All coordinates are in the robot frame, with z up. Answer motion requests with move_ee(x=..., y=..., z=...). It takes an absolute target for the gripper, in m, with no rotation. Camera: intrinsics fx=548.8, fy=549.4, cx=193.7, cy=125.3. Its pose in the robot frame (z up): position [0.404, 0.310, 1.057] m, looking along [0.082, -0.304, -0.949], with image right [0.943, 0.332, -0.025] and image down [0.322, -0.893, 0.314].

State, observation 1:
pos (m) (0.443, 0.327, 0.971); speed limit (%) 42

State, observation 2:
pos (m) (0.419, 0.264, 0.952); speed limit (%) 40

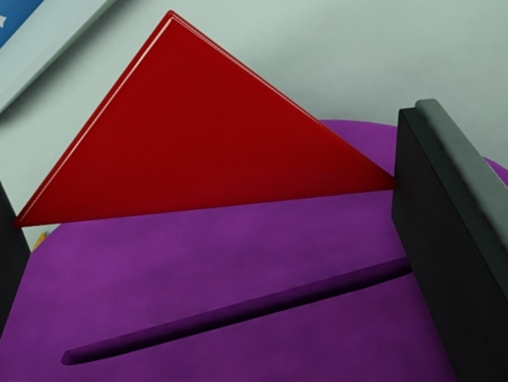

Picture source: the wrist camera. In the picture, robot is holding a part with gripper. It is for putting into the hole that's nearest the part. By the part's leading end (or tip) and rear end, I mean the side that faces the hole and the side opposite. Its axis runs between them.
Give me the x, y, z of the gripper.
(0.419, 0.264, 0.952)
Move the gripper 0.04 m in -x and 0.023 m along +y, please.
move_ee(x=0.379, y=0.287, z=0.952)
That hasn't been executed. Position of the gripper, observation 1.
(0.443, 0.327, 0.971)
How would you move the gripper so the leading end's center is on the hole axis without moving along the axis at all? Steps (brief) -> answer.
Now at (0.419, 0.264, 0.952)
Move by (0.001, -0.002, 0.008)
x: 0.419 + 0.001 = 0.420
y: 0.264 - 0.002 = 0.262
z: 0.952 + 0.008 = 0.960
=> move_ee(x=0.420, y=0.262, z=0.960)
